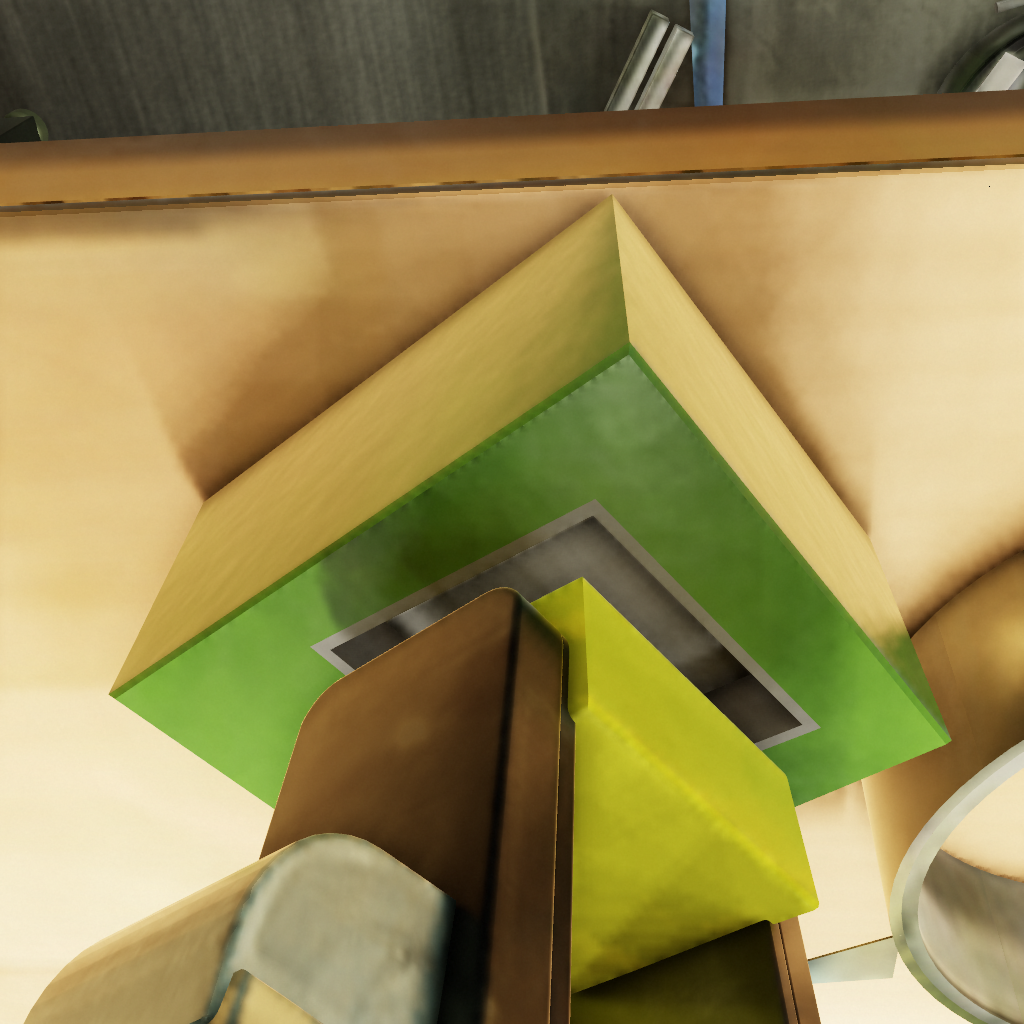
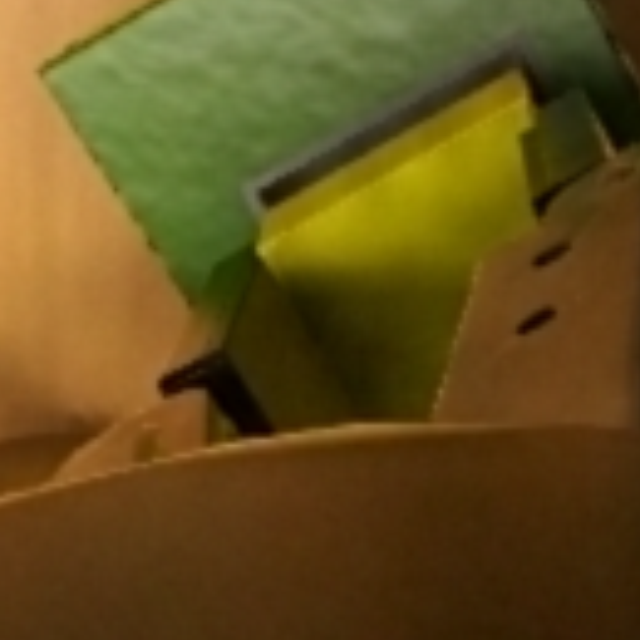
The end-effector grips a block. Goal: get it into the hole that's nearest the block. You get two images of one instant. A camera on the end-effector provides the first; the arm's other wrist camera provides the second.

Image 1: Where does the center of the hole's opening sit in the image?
[570, 688]

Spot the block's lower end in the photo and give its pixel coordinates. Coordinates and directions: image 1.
[564, 734]

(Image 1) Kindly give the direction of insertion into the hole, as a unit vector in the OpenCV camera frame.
[0.04, -0.59, 0.80]

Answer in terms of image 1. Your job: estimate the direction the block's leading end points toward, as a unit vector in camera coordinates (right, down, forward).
[0.03, -0.56, 0.83]

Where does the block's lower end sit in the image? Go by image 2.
[447, 250]

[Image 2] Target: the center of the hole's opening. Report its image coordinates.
[446, 240]

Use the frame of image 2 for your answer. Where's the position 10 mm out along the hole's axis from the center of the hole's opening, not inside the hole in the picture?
[444, 268]

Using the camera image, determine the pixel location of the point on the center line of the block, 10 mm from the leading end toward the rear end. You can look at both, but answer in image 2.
[448, 281]

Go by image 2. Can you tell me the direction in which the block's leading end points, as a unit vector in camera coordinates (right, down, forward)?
[-0.02, -0.34, 0.94]

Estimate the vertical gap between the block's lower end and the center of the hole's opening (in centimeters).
0.57

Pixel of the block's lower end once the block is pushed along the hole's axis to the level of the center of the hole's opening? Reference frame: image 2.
[448, 235]

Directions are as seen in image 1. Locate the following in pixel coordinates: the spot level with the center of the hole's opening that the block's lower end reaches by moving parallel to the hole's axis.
[563, 687]

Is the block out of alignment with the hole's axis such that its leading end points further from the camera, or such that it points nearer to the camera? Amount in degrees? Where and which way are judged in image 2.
1° nearer

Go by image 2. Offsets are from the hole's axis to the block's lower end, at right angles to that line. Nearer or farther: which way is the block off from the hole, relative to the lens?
Nearer

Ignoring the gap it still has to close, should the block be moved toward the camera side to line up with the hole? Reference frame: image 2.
No

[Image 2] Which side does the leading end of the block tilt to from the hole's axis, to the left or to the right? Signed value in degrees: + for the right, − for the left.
-2

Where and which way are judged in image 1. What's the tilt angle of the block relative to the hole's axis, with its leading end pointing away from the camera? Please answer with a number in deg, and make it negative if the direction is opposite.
2

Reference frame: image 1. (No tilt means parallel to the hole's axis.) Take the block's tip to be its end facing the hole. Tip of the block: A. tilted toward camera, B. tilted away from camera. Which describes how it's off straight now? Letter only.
B
